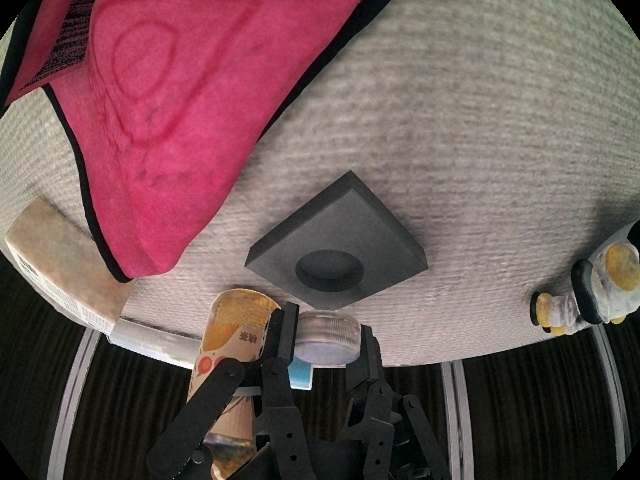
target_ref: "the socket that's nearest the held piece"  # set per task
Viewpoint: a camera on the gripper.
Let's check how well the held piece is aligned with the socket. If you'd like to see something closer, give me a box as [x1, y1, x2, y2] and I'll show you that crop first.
[210, 200, 390, 380]
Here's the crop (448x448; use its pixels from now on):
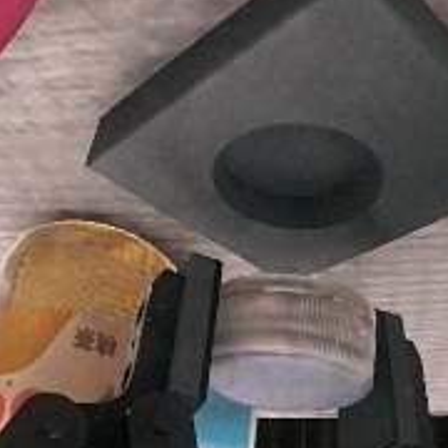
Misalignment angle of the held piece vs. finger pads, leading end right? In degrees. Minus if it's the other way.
-1
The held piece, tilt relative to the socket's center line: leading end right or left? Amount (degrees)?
right, 1°
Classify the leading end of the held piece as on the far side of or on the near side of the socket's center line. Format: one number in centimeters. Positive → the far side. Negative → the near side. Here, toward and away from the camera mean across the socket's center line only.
+1.47
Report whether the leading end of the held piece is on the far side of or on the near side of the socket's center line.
far side
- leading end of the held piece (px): (288, 315)
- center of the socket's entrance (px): (297, 182)
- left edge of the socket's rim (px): (212, 177)
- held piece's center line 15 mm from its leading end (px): (282, 375)
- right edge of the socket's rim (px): (383, 186)
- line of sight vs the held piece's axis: 64°
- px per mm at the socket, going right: 4.2
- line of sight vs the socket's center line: 52°
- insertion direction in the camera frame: [0.07, -0.71, 0.70]
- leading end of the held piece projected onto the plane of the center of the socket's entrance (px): (294, 217)
